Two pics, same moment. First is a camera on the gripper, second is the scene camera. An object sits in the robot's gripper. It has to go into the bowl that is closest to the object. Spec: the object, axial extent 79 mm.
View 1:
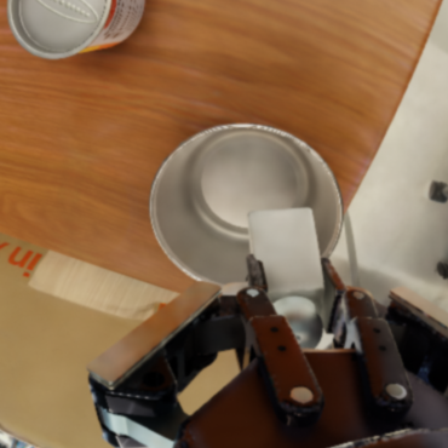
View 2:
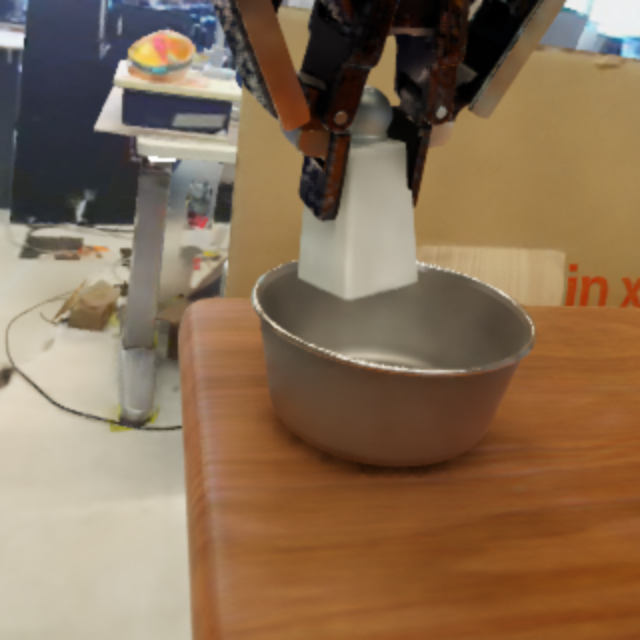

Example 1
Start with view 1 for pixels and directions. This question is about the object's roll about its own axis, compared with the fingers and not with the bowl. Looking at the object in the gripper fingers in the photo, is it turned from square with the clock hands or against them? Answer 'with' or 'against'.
against
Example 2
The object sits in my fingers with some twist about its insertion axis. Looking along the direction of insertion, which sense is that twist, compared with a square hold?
Counterclockwise
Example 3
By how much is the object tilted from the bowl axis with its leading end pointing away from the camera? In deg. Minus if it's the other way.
-6
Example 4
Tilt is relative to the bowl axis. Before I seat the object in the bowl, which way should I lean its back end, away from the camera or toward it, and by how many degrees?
Toward the camera, by 6 degrees.
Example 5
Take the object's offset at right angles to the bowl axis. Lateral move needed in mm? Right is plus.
-21.0 mm
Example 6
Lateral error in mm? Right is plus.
21.0 mm
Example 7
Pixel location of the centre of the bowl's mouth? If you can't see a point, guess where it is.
x=244, y=220
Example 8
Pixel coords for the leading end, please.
x=279, y=233
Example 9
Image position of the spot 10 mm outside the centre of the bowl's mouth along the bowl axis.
x=243, y=229
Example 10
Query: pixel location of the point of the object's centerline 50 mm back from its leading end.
x=289, y=300
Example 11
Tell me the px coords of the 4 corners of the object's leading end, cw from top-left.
x=246, y=210, x=311, y=206, x=308, y=255, x=250, y=258
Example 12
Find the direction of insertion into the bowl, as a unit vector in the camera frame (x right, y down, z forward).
[0.19, -0.61, 0.77]
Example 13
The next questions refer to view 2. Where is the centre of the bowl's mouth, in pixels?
x=396, y=303
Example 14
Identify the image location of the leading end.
x=357, y=281
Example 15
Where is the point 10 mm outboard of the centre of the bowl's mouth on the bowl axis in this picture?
x=400, y=280
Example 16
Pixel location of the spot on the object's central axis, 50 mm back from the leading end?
x=358, y=158
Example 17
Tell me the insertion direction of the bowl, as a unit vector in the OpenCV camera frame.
[-0.16, 0.97, 0.19]
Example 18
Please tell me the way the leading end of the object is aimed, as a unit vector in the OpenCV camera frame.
[-0.03, 0.98, 0.17]
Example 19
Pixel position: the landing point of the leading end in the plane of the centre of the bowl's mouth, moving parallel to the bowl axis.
x=353, y=307
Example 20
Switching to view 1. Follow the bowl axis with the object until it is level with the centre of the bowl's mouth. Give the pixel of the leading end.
x=279, y=223
